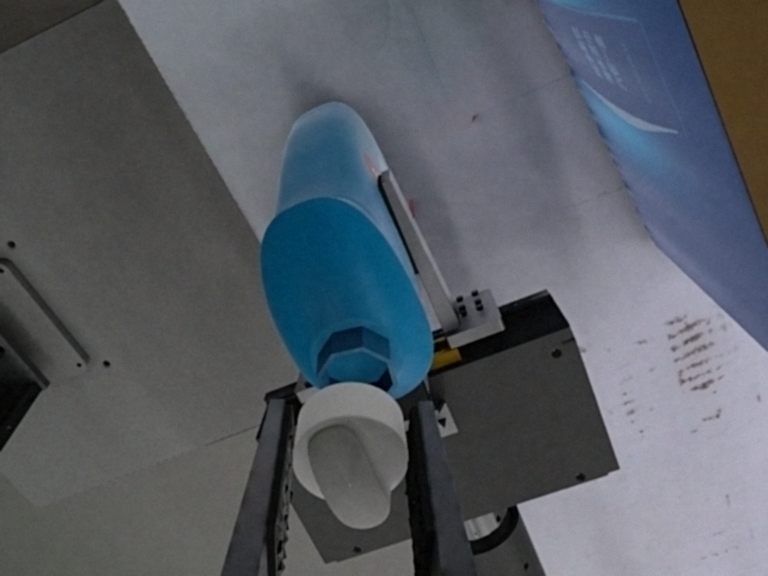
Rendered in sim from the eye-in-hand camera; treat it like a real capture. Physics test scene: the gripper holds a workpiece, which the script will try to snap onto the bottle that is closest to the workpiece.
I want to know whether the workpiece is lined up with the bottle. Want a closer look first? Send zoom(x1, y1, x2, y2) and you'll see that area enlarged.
zoom(220, 320, 460, 560)
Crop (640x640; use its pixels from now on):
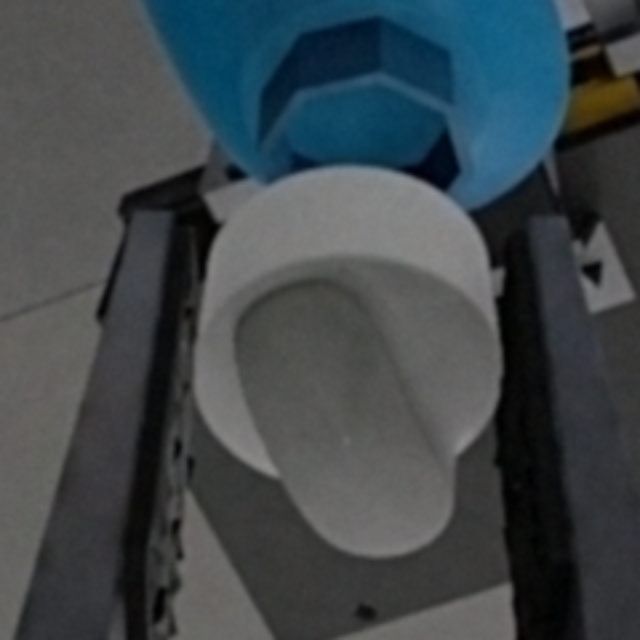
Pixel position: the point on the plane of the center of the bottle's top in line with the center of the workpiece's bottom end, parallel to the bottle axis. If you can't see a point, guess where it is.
[348, 173]
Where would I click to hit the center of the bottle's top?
[365, 162]
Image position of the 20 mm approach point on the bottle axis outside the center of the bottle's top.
[367, 272]
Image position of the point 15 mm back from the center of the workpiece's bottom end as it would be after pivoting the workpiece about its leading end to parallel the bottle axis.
[349, 375]
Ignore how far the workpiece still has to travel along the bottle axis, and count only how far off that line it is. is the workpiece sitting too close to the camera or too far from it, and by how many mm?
too far from the camera, 1.7 mm
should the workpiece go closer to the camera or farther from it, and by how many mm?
closer to the camera, 1.7 mm
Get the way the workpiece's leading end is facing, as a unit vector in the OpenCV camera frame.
[-0.04, -0.48, 0.88]
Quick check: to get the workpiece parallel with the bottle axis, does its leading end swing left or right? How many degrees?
0 degrees
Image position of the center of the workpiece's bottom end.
[348, 279]
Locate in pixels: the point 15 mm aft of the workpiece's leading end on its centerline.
[348, 375]
